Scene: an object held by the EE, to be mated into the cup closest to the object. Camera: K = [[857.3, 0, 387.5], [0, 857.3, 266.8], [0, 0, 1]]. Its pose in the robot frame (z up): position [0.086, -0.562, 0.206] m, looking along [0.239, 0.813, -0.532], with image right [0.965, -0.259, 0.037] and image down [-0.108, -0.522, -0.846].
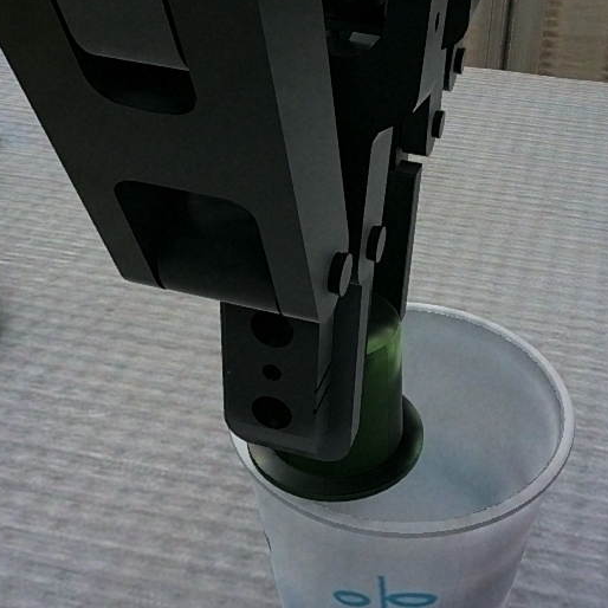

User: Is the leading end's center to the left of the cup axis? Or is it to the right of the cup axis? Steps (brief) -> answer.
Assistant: Leading end at [335, 436], cup at [400, 396]
Gap along the axis ≈ 3.9 mm
Pushed straight in, it lands at [335, 450]
Its miss has a component of 63.1 px left
Scale that way ≈ 4.85 px/mm
Offset = 63.1 / 4.85 = 13.0 mm
So: left

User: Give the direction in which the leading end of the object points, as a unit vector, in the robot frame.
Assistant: [0.01, 0.00, -1.00]

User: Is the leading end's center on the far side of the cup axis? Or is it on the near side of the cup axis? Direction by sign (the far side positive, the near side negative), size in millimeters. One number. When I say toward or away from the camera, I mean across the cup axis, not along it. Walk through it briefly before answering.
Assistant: Leading end at [335, 436], cup at [400, 396]
Gap along the axis ≈ 3.9 mm
Pushed straight in, it lands at [335, 450]
Its miss has a component of 56.0 px to the near side
Scale that way ≈ 3.33 px/mm
Offset = 56.0 / 3.33 = 16.8 mm
So: -16.8

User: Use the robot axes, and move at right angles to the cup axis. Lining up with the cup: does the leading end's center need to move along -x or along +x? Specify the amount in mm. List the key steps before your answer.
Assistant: Move right ≈ 13.0 mm, along [0.96, -0.26, 0.00]
Move to the far side ≈ 16.8 mm, along [0.26, 0.96, 0.00]
x: 13.0 × 0.96 + 16.8 × 0.26 = 16.8 mm
So: 16.8 mm +x

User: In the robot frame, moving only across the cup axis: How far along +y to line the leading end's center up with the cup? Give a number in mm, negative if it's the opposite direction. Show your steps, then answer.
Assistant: Move right ≈ 13.0 mm, along [0.96, -0.26, 0.00]
Move to the far side ≈ 16.8 mm, along [0.26, 0.96, 0.00]
y: 13.0 × -0.26 + 16.8 × 0.96 = 12.7 mm
So: 12.7

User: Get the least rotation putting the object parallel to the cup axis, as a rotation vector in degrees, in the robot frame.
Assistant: [0, 0, 0]

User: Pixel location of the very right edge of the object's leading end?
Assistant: [423, 438]

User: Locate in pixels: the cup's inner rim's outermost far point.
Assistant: [399, 305]

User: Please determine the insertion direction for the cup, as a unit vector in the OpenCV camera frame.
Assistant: [-0.04, 0.85, 0.53]

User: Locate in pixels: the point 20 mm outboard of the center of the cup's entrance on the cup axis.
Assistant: [405, 321]

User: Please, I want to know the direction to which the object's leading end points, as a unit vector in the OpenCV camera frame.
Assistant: [-0.03, 0.85, 0.53]

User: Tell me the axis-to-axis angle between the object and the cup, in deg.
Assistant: 0
